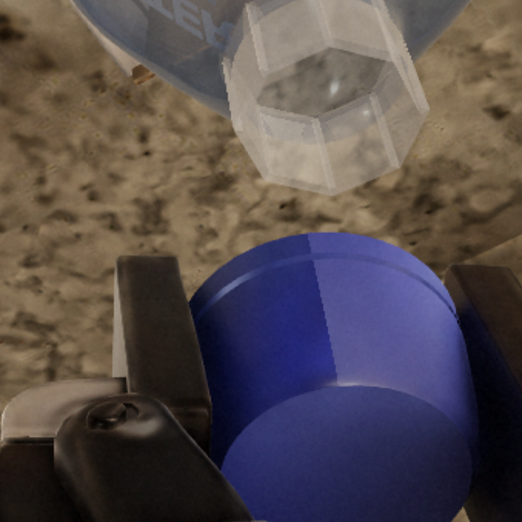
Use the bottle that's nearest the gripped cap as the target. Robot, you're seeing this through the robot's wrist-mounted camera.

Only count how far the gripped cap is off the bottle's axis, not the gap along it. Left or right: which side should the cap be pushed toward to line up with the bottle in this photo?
right
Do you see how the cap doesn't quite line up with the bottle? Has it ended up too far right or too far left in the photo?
It's ended up too far left.
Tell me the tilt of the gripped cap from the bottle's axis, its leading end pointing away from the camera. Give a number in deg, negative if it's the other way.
+4.1
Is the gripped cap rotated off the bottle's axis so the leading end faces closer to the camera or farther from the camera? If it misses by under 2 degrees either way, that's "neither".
farther
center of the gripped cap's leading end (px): (314, 342)
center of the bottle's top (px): (331, 119)
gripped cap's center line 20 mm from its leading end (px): (342, 471)
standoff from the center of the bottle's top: 42.1 mm
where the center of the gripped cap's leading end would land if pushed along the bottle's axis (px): (270, 125)
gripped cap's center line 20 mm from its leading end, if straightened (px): (342, 481)
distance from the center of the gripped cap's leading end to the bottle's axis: 8.1 mm
